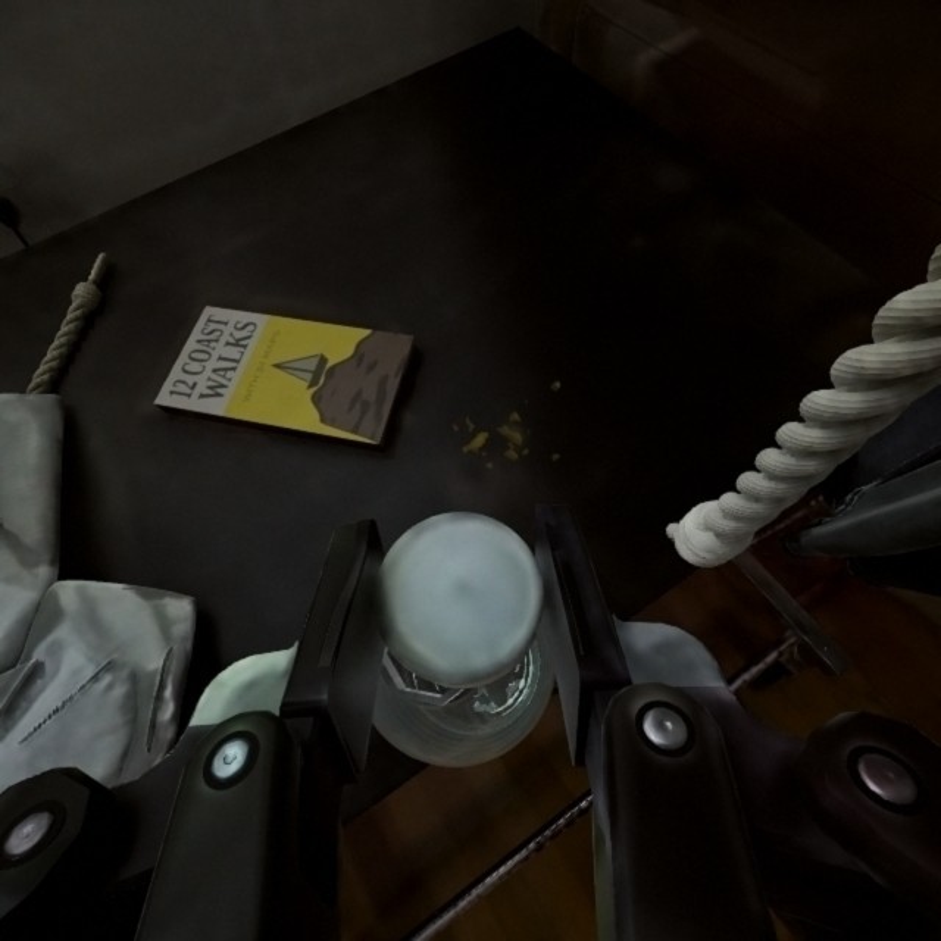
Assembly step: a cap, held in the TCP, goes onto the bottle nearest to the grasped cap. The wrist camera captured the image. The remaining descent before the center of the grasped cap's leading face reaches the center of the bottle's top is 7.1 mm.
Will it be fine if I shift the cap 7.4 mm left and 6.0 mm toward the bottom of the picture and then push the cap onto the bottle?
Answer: Not yet. Tilt the cap's rear end 3.8 deg toward the bottom of the picture, pivoting on its leading end. Then make that move, and slide it straight on.
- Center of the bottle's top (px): (429, 639)
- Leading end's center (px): (463, 604)
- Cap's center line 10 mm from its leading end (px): (457, 592)
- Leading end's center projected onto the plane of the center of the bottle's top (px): (465, 608)
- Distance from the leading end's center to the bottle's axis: 9.5 mm
